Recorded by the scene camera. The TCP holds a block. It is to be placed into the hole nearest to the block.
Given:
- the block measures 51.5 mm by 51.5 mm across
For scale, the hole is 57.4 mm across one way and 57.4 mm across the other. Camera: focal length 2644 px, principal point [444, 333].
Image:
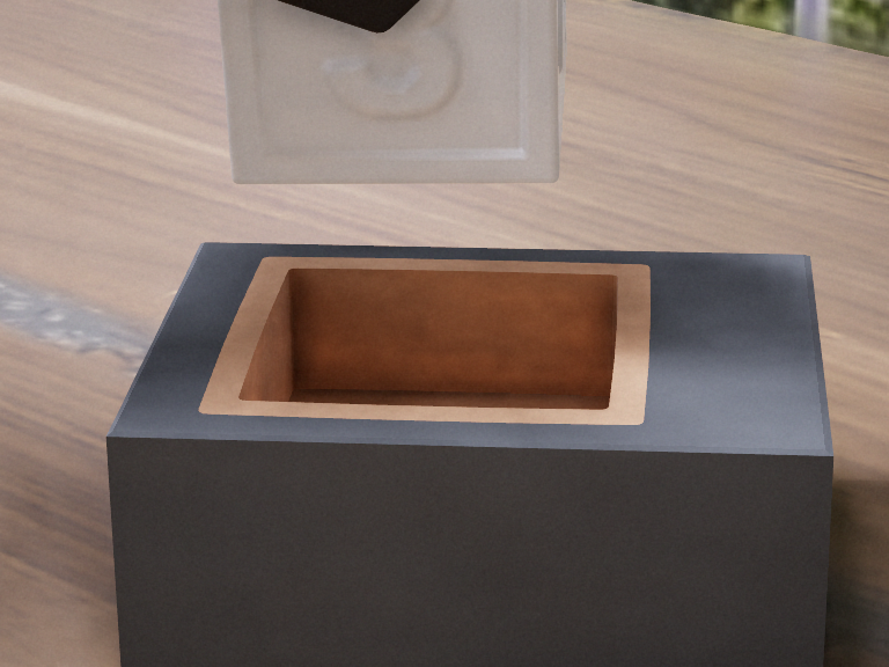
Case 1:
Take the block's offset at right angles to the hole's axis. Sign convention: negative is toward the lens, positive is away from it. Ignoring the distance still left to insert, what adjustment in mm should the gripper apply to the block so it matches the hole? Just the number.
-15.5
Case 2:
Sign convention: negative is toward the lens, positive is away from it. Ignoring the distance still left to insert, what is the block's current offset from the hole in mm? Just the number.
15.5
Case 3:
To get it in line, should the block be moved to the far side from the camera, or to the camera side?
To the camera side, 15.5 mm.
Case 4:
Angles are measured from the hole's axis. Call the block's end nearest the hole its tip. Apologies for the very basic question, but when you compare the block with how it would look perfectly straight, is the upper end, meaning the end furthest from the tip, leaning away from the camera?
No
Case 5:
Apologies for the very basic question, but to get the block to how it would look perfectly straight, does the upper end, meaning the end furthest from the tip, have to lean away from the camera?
Yes
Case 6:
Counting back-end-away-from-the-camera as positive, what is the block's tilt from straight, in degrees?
-6.4 degrees
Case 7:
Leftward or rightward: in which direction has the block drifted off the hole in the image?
Leftward
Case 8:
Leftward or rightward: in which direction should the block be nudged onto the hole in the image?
Rightward
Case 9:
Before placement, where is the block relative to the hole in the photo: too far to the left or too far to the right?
It's too far to the left.
